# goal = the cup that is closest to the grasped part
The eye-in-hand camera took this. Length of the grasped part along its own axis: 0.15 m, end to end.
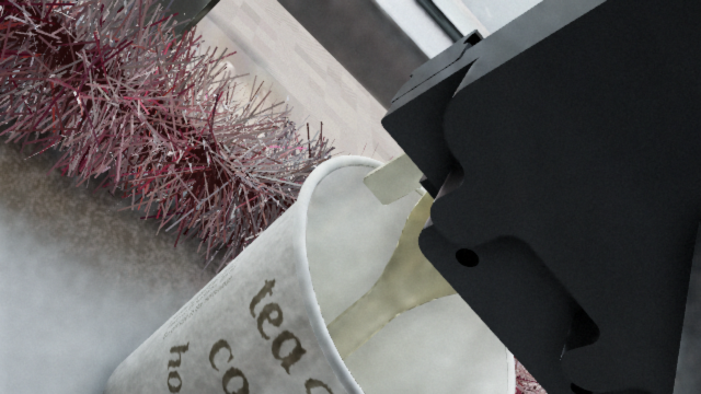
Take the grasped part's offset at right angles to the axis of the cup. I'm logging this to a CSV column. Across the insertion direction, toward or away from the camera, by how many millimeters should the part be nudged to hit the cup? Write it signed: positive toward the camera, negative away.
-4.6
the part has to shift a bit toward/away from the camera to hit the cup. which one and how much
away, 4.6 mm
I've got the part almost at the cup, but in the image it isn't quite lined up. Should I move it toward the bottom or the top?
bottom
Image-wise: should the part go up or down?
Down
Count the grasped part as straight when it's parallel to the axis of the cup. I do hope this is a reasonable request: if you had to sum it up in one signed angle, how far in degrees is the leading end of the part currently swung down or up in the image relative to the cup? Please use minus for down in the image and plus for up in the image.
+5°
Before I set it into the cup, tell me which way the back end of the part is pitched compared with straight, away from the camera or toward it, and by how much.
Toward the camera by 11°
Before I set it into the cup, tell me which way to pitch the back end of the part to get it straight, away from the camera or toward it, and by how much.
Away from the camera by 11°
